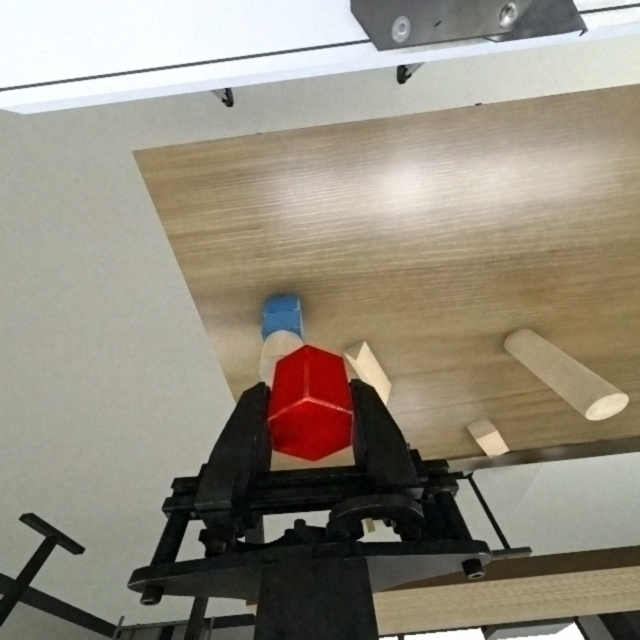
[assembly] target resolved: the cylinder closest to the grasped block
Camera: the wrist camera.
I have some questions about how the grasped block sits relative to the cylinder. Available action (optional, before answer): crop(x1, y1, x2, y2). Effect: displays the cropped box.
crop(230, 290, 390, 450)
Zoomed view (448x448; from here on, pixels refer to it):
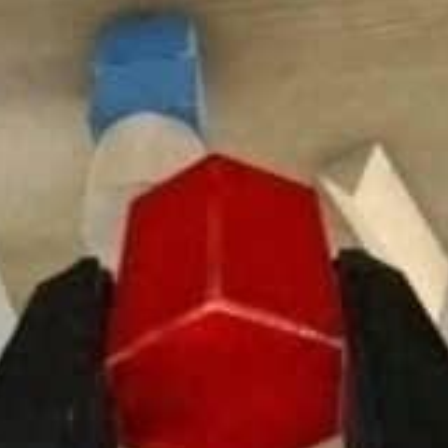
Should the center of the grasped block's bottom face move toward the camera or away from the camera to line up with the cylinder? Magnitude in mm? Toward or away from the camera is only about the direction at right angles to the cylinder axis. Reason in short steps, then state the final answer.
Leading end at (225, 235), cylinder at (142, 231)
Gap along the axis ≈ 13.8 mm
Pushed straight on, it lands at (225, 193)
Its miss has a component of 42.3 px toward the camera
Scale that way ≈ 3.38 px/mm
Offset = 42.3 / 3.38 = 12.5 mm
So: 12.5 mm away
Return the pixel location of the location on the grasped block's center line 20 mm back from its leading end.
(226, 306)
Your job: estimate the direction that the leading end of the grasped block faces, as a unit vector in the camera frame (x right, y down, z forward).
[-0.04, -0.46, 0.89]
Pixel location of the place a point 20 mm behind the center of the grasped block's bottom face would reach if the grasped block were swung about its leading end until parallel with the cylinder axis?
(227, 310)
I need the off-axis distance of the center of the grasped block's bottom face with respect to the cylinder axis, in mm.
22.2
